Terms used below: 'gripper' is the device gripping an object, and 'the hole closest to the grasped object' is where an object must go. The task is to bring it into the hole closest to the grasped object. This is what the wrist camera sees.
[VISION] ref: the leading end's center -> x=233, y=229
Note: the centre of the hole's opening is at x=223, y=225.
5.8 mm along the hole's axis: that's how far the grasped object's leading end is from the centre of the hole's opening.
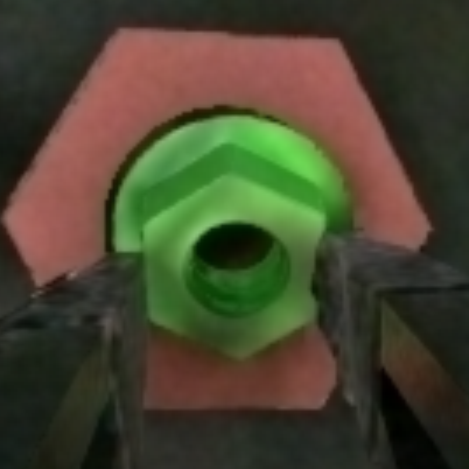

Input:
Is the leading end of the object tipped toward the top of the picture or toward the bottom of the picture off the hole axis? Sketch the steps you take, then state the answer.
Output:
Leading end at x=233, y=229
10 mm back along its center line: x=235, y=259
If it were straight, that would be at x=244, y=238
The difference has a component of 21.1 px toward the bottom of the picture
At about 7.63 px/mm, that's 21.1 / 7.63 = 2.8 mm
Its back end leans asin(2.8 / 10) = 16° that way, so its leading end points toward the top of the picture
Final answer: Up

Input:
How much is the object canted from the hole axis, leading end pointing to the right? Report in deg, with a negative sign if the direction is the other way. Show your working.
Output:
Leading end at x=233, y=229
10 mm back along its center line: x=235, y=259
If it were straight, that would be at x=244, y=238
The difference has a component of 9.3 px to the left
At about 7.61 px/mm, that's 9.3 / 7.61 = 1.2 mm
Its back end leans asin(1.2 / 10) = 7° that way, so its leading end points to the right
Final answer: 7

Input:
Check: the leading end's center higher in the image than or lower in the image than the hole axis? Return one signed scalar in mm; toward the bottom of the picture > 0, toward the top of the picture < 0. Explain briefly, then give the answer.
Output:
Leading end at x=233, y=229, hole at x=223, y=225
Gap along the axis ≈ 5.8 mm
Pushed straight in, it lands at x=226, y=224
Its miss has a component of 1.0 px toward the top of the picture
Scale that way ≈ 6.94 px/mm
Offset = 1.0 / 6.94 = 0.1 mm
Final answer: -0.1
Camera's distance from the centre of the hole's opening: 16.3 cm
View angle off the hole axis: 11°
